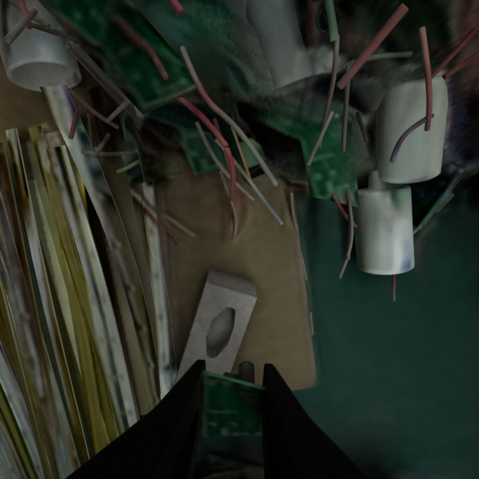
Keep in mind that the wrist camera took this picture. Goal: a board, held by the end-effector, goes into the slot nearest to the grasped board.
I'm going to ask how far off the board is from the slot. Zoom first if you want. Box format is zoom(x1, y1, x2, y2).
zoom(90, 220, 310, 440)
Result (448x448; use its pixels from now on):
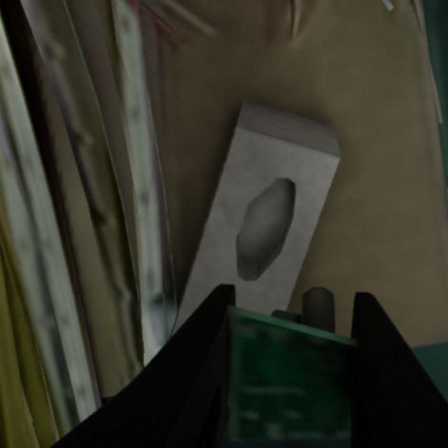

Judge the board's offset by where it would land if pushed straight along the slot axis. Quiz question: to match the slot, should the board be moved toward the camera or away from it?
Away from it

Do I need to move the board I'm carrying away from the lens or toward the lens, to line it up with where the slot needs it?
I need to move it away from the lens.

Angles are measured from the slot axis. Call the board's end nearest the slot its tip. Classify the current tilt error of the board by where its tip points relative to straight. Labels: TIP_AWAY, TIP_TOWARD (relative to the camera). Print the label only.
TIP_TOWARD

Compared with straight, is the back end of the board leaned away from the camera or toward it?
Away from the camera

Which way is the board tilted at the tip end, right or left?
Left

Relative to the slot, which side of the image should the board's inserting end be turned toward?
Right

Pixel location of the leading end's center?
(292, 329)

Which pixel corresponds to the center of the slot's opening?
(264, 229)

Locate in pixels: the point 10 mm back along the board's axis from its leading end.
(292, 384)

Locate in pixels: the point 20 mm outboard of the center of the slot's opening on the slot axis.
(259, 279)

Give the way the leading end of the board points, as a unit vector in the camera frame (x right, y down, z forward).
[-0.03, -0.51, 0.86]

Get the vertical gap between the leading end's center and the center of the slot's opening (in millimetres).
38 mm

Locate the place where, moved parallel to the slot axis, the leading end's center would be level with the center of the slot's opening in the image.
(292, 221)

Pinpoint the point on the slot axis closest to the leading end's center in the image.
(253, 340)
